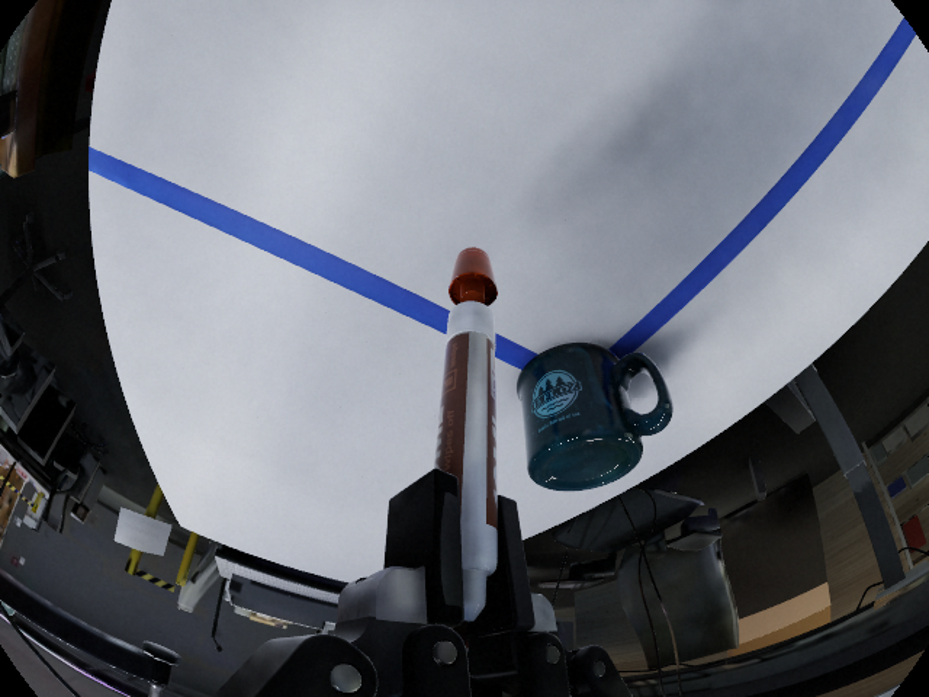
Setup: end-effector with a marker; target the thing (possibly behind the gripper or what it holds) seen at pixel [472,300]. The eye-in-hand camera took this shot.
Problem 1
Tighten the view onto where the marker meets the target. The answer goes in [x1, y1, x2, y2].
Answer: [400, 250, 550, 400]
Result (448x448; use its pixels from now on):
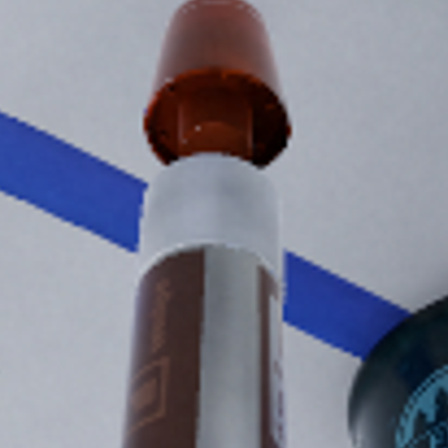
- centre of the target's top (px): (214, 153)
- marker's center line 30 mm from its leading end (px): (205, 385)
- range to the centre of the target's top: 14.1 cm
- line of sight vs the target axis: 37°
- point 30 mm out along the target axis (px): (211, 325)
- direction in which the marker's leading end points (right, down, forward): [0.04, -0.70, 0.71]
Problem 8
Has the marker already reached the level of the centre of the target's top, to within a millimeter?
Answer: yes
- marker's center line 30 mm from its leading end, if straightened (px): (208, 383)
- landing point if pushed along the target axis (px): (212, 204)
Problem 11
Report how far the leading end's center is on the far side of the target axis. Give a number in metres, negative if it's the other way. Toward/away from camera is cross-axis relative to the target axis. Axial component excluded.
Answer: 0.008
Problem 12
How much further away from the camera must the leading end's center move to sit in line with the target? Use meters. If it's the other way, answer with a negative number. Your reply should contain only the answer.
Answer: -0.008
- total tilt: 1°
